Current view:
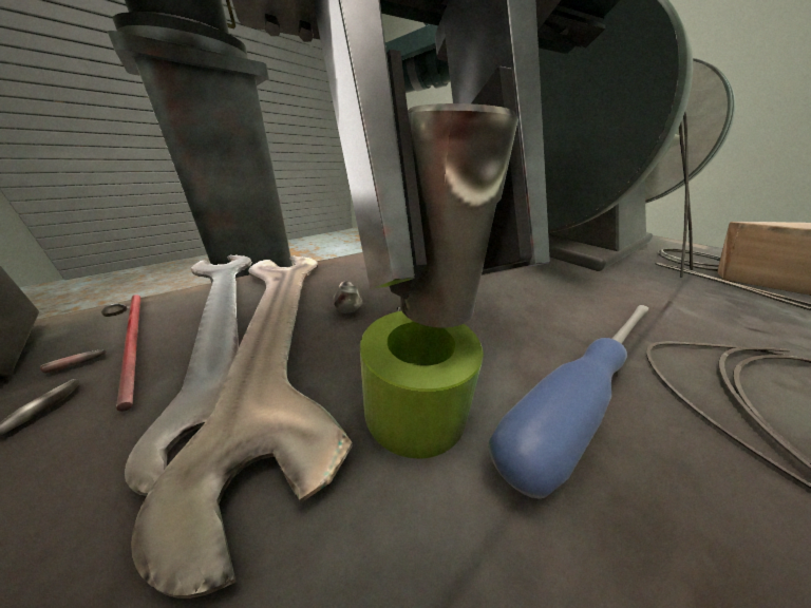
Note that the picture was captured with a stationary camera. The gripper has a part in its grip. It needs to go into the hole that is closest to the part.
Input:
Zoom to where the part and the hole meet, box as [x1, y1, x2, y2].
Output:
[210, 0, 650, 440]
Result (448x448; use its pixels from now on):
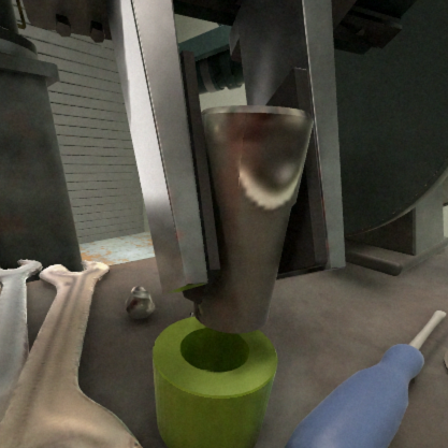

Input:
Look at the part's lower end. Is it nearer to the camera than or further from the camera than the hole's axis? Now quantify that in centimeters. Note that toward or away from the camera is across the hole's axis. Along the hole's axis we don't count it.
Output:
Nearer, 0.16 cm

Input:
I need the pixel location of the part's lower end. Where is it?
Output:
x=230, y=311

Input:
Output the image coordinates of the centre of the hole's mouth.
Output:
x=214, y=347

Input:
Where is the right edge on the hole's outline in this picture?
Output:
x=250, y=351

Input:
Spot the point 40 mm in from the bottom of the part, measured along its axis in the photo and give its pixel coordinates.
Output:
x=250, y=138

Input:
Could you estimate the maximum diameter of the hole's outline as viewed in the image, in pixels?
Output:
70 px

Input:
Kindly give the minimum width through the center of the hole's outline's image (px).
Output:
44 px

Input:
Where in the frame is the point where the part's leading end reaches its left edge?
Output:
x=193, y=307

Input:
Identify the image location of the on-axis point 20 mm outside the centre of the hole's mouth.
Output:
x=219, y=289

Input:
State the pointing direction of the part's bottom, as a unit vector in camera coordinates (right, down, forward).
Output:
[-0.04, 0.85, 0.52]

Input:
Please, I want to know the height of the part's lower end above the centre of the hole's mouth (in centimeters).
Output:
1.45 cm

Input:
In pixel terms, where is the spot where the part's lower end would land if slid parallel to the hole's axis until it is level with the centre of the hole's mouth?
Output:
x=225, y=352
